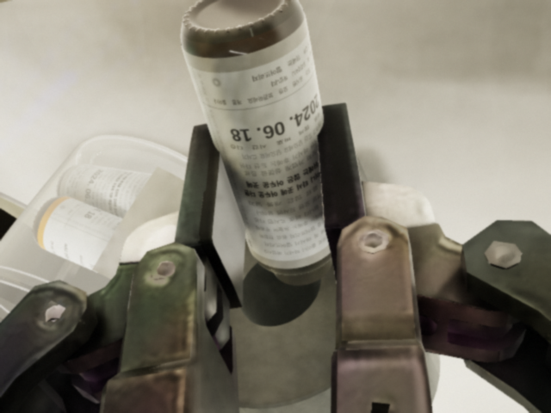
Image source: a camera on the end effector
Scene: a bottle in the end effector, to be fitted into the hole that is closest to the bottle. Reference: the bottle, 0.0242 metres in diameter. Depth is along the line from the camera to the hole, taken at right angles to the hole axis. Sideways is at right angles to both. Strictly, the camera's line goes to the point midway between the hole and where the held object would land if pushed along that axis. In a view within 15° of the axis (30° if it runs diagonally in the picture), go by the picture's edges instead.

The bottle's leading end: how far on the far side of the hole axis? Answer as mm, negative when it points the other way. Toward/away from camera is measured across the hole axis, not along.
-8.0
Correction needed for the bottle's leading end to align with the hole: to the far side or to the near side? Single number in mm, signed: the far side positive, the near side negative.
8.0
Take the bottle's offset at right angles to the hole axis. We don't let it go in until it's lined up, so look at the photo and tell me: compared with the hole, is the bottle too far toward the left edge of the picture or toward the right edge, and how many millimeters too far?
Toward the right edge, 9.0 mm
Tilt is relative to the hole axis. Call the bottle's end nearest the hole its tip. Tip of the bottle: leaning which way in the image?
Left
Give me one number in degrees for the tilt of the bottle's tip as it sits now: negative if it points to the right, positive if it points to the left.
+12.6°
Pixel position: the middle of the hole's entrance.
(279, 286)
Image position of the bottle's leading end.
(302, 262)
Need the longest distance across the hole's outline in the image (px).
89 px
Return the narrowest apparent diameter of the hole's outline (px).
68 px
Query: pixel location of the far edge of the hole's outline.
(261, 259)
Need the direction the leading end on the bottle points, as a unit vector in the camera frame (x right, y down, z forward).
[0.20, 0.74, 0.65]
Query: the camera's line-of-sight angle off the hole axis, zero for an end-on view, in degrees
41.0°
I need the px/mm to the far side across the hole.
2.6
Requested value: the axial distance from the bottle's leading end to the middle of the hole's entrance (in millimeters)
11.9 mm
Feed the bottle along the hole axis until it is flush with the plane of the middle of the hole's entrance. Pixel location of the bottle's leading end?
(317, 286)
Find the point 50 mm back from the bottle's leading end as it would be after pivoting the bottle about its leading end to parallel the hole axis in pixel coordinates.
(213, 124)
